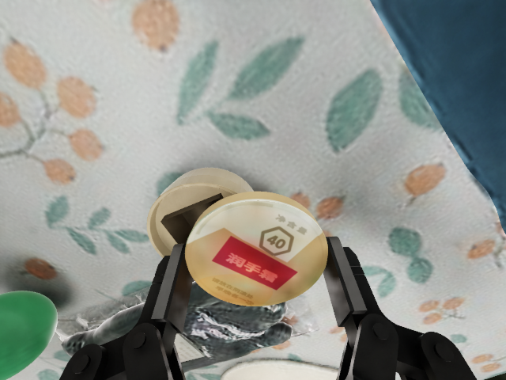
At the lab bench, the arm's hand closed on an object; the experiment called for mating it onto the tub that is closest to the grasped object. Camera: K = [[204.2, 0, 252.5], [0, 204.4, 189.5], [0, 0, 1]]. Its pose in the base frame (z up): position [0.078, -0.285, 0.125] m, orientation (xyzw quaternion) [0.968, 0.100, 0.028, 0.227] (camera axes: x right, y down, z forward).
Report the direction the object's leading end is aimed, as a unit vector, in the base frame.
[0.00, 0.01, -1.00]
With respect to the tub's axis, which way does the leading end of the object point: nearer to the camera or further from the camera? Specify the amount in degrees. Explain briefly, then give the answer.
If it were straight, the object would be seen about 43° from end-on
It's seen about 43° from end-on
Its rear end leans 43 - 43 = 0°
Final answer: 0°
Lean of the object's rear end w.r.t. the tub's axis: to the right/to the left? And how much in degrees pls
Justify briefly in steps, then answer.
Leading end at (256, 248)
10 mm back along its center line: (256, 262)
If it were straight, that would be at (256, 262)
The difference has a component of 0.0 px to the left
At about 1.89 px/mm, that's 0.0 / 1.89 = 0.0 mm
Its rear end leans asin(0.0 / 10) = 0° that way
Final answer: 0°
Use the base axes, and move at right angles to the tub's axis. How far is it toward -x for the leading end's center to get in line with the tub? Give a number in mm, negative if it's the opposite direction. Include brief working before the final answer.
Move to the right ≈ -29.8 mm, along [1.00, 0.06, 0.00]
Move further from the camera ≈ 0.4 mm, along [0.06, -1.00, 0.00]
x: -29.8 × 1.0 + 0.4 × 0.06 = -29.8 mm
Final answer: 29.8
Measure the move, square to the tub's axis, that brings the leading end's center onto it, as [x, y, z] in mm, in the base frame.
[-29.7, -2.1, 0.0]
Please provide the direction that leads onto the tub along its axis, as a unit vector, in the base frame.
[0.00, 0.00, -1.00]
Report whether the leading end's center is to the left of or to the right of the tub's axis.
Right
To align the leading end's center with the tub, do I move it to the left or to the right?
Left
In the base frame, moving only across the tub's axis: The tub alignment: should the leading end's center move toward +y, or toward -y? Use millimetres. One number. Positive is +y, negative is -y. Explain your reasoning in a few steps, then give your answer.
Move to the right ≈ -29.8 mm, along [1.00, 0.06, 0.00]
Move further from the camera ≈ 0.4 mm, along [0.06, -1.00, 0.00]
y: -29.8 × 0.06 + 0.4 × -1.0 = -2.2 mm
Final answer: -2.2
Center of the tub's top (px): (205, 235)
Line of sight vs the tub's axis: 41°
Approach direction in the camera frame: [-0.01, -0.45, 0.90]
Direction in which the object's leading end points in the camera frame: [0.00, -0.46, 0.89]
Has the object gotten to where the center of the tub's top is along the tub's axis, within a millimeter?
No
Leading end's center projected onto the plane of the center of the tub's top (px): (256, 240)
